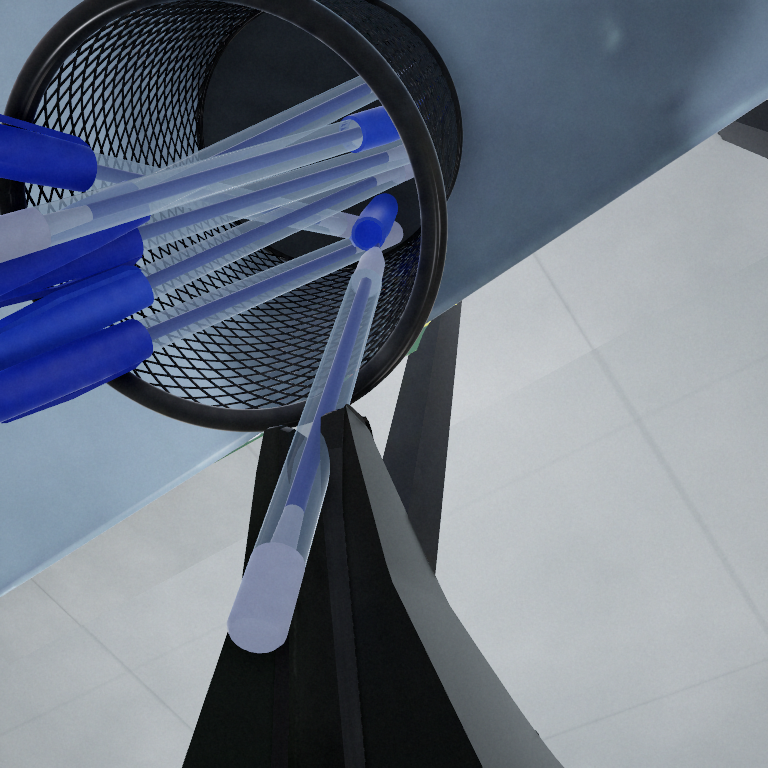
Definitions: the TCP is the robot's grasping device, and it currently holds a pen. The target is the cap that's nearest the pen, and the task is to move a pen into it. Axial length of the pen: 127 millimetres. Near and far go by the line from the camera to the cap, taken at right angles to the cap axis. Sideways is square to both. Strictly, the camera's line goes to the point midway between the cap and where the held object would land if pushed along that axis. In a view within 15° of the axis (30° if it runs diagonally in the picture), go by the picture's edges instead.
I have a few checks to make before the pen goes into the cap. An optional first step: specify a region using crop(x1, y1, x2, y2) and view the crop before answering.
crop(320, 200, 430, 310)
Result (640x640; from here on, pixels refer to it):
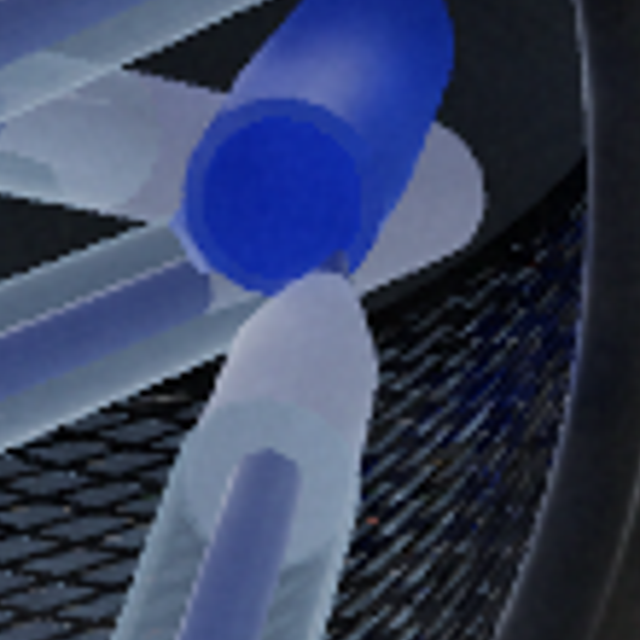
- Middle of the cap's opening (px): (282, 199)
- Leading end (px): (339, 254)
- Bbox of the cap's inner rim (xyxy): [202, 118, 363, 280]
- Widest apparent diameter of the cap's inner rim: 166 px
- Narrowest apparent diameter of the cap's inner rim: 157 px
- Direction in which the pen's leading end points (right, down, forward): [0.11, -0.53, 0.84]
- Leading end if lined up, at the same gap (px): (271, 217)
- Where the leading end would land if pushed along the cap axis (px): (348, 236)
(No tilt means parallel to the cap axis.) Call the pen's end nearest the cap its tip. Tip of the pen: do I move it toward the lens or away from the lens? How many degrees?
Away from the lens, 6°
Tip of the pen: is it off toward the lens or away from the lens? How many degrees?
Toward the lens, 6°
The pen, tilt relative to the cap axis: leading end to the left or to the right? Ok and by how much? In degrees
Left, 4 deg
